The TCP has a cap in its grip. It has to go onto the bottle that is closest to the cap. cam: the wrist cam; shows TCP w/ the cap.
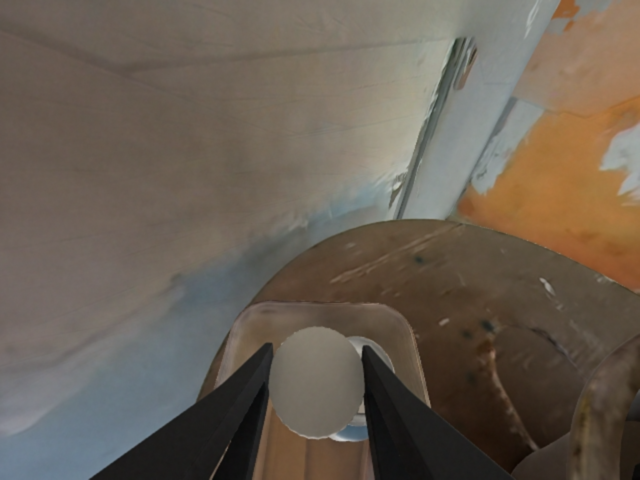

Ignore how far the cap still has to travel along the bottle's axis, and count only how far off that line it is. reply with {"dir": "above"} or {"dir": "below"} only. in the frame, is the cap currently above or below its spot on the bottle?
{"dir": "below"}
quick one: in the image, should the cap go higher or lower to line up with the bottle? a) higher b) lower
a
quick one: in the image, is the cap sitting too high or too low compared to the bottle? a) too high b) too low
b
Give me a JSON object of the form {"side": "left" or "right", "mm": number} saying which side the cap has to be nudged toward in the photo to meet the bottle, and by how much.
{"side": "right", "mm": 20}
